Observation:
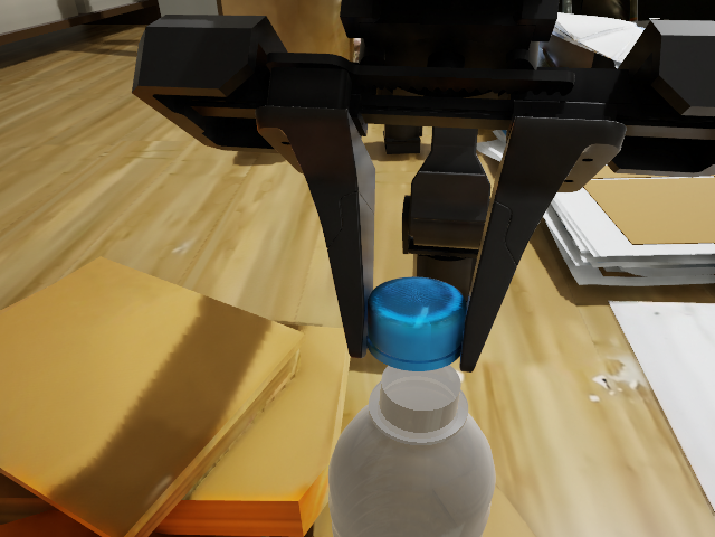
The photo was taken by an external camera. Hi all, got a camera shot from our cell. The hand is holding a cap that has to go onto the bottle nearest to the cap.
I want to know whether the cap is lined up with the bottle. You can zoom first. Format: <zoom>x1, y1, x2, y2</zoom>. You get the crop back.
<zoom>330, 270, 520, 460</zoom>
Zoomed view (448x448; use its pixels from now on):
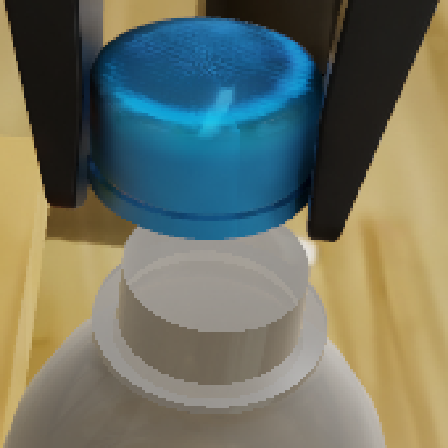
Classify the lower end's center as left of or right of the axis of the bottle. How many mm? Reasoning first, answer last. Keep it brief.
Lower end at [200, 167], bottle at [215, 262]
Gap along the axis ≈ 12.5 mm
Pushed straight on, it lands at [197, 234]
Its miss has a component of 18.6 px left
Scale that way ≈ 7.08 px/mm
Offset = 18.6 / 7.08 = 2.6 mm
Final answer: left, 2.6 mm
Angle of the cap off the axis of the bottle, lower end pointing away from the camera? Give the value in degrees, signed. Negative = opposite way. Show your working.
If it were straight, the cap would be seen about 50° from end-on
It's seen about 55° from end-on
Its back end leans 55 - 50 = 5° away from the camera, so its lower end points towards the camera
Final answer: -5
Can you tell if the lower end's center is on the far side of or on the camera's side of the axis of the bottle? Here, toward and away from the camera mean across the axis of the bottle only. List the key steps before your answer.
Lower end at [200, 167], bottle at [215, 262]
Gap along the axis ≈ 12.5 mm
Pushed straight on, it lands at [197, 234]
Its miss has a component of 27.2 px away from the camera
Scale that way ≈ 4.94 px/mm
Offset = 27.2 / 4.94 = 5.5 mm
Final answer: far side
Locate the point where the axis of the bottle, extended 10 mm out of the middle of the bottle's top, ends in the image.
[217, 208]
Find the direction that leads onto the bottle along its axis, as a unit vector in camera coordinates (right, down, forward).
[0.03, 0.84, 0.54]
